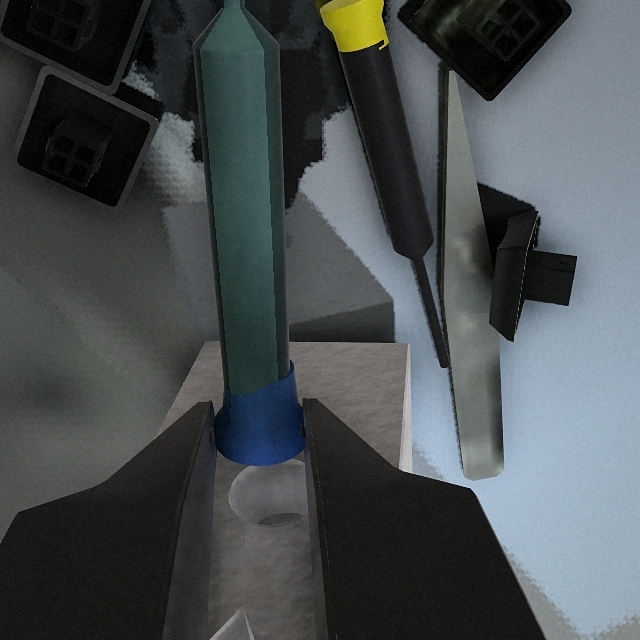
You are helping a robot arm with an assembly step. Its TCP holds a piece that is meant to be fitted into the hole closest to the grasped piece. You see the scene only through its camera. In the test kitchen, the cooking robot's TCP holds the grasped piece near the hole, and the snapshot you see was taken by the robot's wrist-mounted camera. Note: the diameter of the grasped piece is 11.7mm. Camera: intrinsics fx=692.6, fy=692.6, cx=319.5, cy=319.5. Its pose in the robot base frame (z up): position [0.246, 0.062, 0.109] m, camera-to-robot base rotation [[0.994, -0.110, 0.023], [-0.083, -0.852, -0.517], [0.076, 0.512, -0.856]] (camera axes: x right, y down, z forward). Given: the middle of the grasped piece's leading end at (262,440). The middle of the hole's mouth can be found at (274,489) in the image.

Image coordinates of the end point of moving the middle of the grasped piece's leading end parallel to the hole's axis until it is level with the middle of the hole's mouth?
(271,498)
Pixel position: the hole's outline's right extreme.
(320,481)
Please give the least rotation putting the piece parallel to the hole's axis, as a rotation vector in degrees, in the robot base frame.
[1, 0, 5]
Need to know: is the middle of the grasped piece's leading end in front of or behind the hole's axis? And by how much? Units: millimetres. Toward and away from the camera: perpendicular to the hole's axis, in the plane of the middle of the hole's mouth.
1.6 mm in front
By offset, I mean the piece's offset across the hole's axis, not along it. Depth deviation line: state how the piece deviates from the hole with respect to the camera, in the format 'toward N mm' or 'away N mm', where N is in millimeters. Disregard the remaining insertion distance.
toward 1.6 mm
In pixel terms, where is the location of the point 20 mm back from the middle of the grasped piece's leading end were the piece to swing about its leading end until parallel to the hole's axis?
(239,302)
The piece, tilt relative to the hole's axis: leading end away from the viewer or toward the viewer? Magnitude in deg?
1° toward
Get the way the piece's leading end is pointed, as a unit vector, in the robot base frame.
[-0.08, -1.00, 0.02]
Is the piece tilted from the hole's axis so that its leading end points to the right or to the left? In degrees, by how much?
5° left
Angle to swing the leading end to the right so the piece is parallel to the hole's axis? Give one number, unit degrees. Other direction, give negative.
5
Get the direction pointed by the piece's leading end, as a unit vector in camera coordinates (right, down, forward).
[0.00, 0.87, 0.49]
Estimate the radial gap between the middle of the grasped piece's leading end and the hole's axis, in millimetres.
1.7
